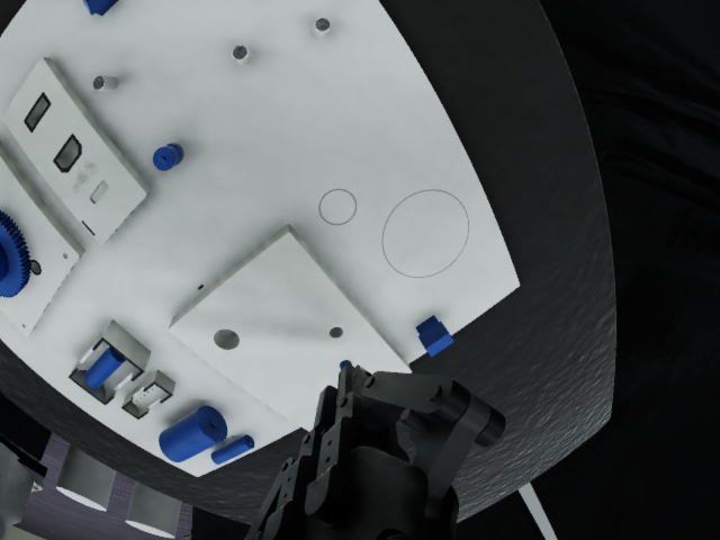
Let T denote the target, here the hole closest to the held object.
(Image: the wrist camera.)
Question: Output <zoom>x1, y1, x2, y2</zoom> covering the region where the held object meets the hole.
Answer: <zoom>270, 300, 390, 420</zoom>
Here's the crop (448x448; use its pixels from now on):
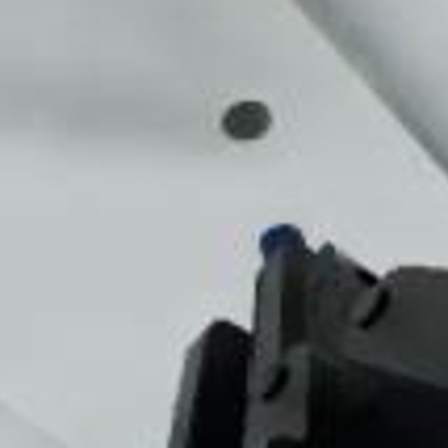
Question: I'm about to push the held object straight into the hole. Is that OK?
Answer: No. Move the held object 10 mm toward the camera. Then slide it straight in.
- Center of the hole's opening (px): x=247, y=121
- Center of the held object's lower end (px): x=280, y=239
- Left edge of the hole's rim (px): x=222, y=128
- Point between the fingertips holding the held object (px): x=290, y=349
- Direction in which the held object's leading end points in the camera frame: [-0.23, -0.47, 0.85]
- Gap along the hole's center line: 20 mm
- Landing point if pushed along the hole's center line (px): x=259, y=162
